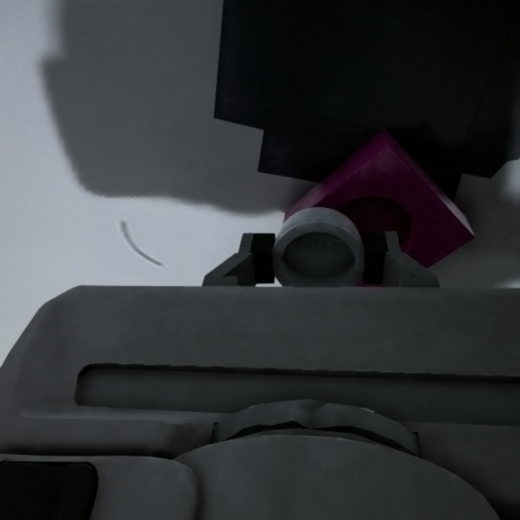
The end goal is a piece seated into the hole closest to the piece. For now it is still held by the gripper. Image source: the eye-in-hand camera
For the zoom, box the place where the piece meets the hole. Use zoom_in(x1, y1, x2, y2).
zoom_in(150, 60, 430, 340)
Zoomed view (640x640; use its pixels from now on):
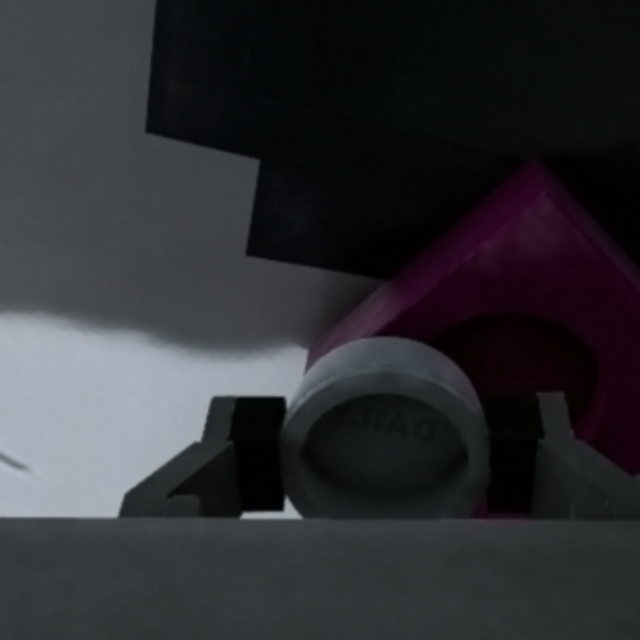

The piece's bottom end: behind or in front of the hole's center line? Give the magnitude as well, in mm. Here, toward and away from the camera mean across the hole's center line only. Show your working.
Leading end at [384, 417], hole at [501, 402]
Gap along the axis ≈ 14.9 mm
Pushed straight in, it lands at [386, 381]
Its miss has a component of 25.7 px toward the viewer
Scale that way ≈ 4.05 px/mm
Offset = 25.7 / 4.05 = 6.3 mm
=> 6.3 mm in front

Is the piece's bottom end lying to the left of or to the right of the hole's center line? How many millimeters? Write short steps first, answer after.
Leading end at [384, 417], hole at [501, 402]
Gap along the axis ≈ 14.9 mm
Pushed straight in, it lands at [386, 381]
Its miss has a component of 114.4 px to the left
Scale that way ≈ 4.73 px/mm
Offset = 114.4 / 4.73 = 24.2 mm
=> 24.2 mm left

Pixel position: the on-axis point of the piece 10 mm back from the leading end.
[383, 442]

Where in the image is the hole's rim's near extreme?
[501, 311]

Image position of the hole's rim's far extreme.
[501, 484]

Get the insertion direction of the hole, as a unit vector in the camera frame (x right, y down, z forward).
[0.13, -0.55, 0.83]

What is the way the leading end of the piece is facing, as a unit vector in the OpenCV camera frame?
[0.12, -0.53, 0.84]

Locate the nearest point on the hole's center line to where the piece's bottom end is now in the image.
[505, 439]

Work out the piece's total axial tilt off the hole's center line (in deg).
1
